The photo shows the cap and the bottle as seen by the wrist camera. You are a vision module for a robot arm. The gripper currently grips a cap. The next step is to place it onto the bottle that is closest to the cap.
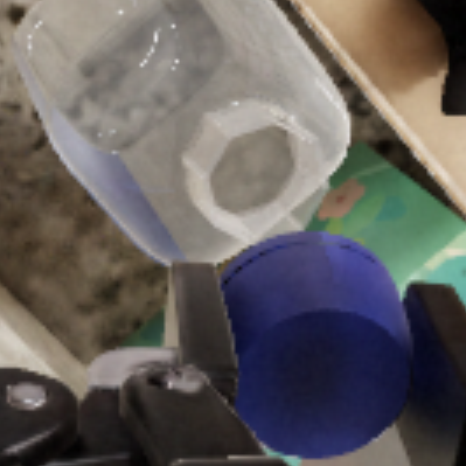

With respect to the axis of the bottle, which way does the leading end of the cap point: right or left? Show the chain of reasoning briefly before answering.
Leading end at (300, 317)
20 mm back along its center line: (320, 381)
If it were straight, that would be at (345, 369)
The difference has a component of 23.8 px left
At about 6.6 px/mm, that's 23.8 / 6.6 = 3.6 mm
Its tail end leans asin(3.6 / 20) = 10° that way, so its leading end points right
Final answer: right

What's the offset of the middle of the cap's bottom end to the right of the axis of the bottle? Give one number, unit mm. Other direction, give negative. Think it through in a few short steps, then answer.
Leading end at (300, 317), bottle at (265, 182)
Gap along the axis ≈ 38.8 mm
Pushed straight on, it lands at (235, 243)
Its miss has a component of 27.7 px left
Scale that way ≈ 4.97 px/mm
Offset = 27.7 / 4.97 = 5.6 mm
Final answer: -5.6

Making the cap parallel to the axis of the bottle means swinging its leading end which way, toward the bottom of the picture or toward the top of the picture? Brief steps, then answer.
Leading end at (300, 317)
20 mm back along its center line: (320, 381)
If it were straight, that would be at (345, 369)
The difference has a component of 10.8 px toward the bottom of the picture
At about 6.29 px/mm, that's 10.8 / 6.29 = 1.7 mm
Its tail end leans asin(1.7 / 20) = 5° that way, so its leading end points toward the top of the picture
Final answer: down

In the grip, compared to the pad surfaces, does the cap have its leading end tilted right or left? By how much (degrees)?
1 degree left

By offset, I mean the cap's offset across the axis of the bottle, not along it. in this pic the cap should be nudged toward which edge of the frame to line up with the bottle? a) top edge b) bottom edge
a

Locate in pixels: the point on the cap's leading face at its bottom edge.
(293, 402)

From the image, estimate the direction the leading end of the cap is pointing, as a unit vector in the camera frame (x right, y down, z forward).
[0.02, -0.41, 0.91]

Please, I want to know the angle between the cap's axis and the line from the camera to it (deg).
29
